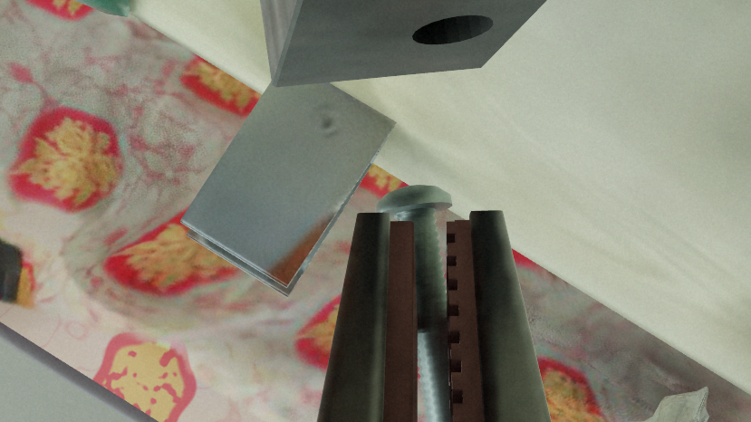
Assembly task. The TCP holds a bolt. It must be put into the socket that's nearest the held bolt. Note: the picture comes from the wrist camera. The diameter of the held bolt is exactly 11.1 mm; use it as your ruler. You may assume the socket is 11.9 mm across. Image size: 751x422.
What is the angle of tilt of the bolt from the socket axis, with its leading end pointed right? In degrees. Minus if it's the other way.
0.6

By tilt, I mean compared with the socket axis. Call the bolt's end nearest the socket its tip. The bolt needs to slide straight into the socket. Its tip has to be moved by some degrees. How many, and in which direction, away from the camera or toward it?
2.0 degrees, toward the camera.

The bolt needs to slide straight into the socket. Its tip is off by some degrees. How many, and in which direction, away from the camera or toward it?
2.0 degrees, away from the camera.

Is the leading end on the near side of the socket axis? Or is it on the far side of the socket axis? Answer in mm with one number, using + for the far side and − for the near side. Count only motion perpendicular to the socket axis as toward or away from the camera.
3.0

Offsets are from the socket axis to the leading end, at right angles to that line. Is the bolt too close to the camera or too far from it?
Too far

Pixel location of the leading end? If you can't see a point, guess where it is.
[410, 188]

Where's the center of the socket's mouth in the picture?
[452, 30]

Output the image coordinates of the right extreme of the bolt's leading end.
[445, 182]

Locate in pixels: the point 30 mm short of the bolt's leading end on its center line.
[443, 398]

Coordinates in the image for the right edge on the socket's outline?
[493, 23]

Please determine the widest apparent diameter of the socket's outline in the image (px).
82 px

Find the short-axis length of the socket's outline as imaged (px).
25 px

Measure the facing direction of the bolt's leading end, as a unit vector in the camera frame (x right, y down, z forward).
[-0.15, -0.97, 0.20]

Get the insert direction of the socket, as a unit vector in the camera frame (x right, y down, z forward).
[-0.16, -0.97, 0.17]

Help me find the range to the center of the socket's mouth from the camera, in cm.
13.7 cm

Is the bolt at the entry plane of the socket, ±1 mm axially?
No

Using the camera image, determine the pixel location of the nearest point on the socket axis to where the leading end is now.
[478, 173]

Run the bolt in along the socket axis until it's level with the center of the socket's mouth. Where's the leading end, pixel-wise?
[387, 48]

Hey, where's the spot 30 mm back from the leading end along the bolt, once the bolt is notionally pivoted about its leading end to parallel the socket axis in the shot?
[446, 397]

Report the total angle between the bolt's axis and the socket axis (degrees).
2.1°
